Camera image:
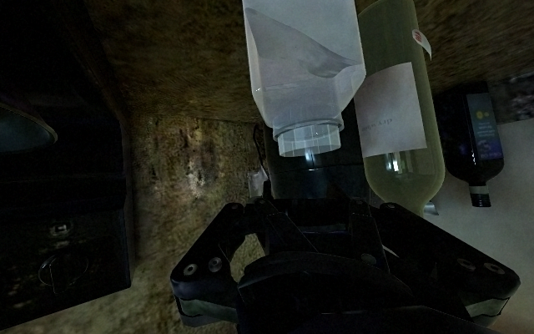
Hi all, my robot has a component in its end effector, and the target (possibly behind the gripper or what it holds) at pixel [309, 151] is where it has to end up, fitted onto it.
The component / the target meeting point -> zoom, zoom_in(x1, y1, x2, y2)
zoom_in(230, 100, 360, 230)
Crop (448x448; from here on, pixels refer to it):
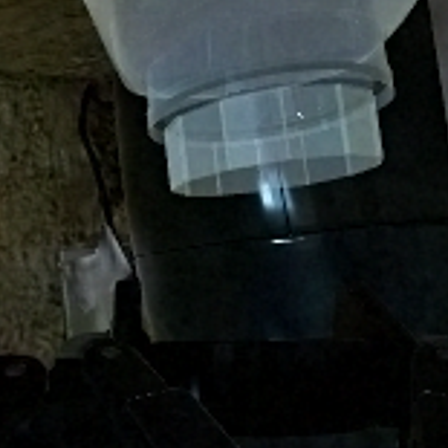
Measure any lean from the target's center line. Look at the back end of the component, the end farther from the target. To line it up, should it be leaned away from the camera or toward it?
Away
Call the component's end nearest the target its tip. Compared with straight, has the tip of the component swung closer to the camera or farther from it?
farther
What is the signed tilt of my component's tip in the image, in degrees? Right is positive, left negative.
4°
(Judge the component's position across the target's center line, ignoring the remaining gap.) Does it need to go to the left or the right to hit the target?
right
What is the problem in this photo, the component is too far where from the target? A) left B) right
A
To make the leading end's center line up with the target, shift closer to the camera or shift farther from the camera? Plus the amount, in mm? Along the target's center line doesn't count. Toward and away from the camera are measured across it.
Unclear from this view: somewhere between 28.0 mm closer and 7.0 mm closer. I'd look again from closer, or from another side.
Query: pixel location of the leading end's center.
(249, 341)
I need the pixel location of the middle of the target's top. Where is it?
(274, 178)
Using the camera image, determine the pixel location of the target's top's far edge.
(272, 190)
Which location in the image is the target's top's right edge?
(384, 162)
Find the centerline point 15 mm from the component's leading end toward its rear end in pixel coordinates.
(252, 403)
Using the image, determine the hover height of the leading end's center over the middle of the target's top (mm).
39.0 mm
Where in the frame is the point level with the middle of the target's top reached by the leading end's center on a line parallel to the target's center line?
(230, 189)
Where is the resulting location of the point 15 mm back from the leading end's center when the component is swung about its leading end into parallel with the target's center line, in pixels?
(256, 401)
